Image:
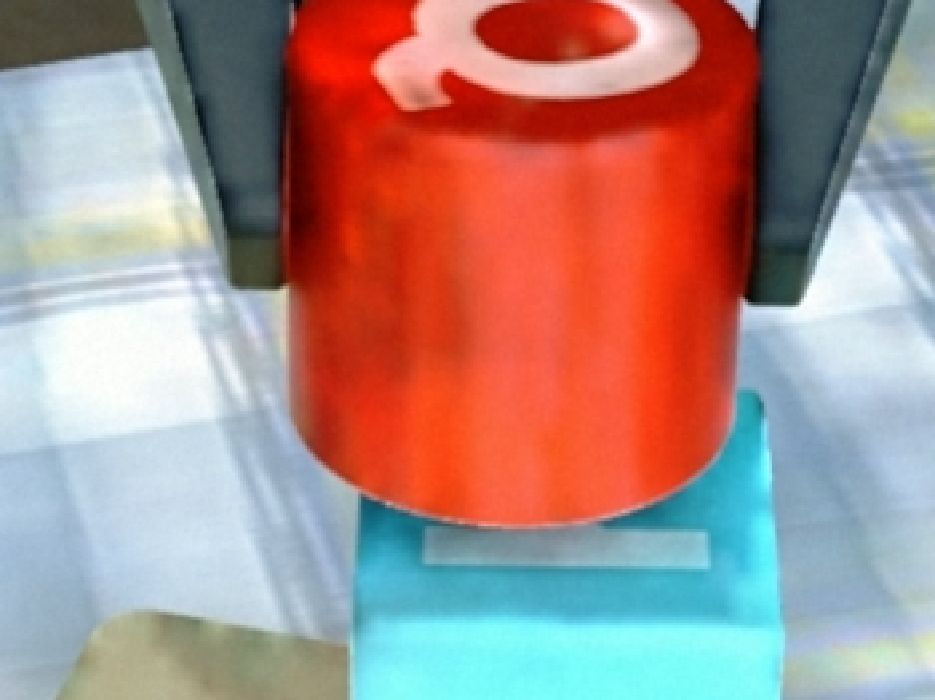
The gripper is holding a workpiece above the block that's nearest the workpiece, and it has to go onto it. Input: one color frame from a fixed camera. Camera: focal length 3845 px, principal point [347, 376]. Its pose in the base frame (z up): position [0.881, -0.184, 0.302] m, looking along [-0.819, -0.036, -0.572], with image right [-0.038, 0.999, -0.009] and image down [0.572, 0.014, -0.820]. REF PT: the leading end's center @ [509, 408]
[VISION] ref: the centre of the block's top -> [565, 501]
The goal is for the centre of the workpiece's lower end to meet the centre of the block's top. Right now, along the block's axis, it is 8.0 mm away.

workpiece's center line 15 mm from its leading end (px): [516, 216]
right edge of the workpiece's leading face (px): [733, 416]
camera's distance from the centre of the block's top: 26.8 cm
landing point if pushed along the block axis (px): [507, 502]
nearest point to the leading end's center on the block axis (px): [568, 407]
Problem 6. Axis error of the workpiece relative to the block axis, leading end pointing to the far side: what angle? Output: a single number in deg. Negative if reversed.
-3.3
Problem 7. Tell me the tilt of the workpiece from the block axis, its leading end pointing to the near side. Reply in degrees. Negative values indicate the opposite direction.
3.3
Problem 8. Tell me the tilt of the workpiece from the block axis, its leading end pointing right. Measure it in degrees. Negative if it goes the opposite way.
-0.9
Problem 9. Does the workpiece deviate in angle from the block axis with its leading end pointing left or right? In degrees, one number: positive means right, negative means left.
-0.9
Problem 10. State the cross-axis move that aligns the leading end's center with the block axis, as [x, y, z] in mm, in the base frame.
[-0.2, 4.0, 0.0]
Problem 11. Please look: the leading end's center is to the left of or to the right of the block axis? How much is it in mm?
4.0 mm left
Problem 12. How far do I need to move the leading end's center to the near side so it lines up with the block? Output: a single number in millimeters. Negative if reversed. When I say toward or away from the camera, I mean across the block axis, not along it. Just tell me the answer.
-0.3
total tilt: 3.4°
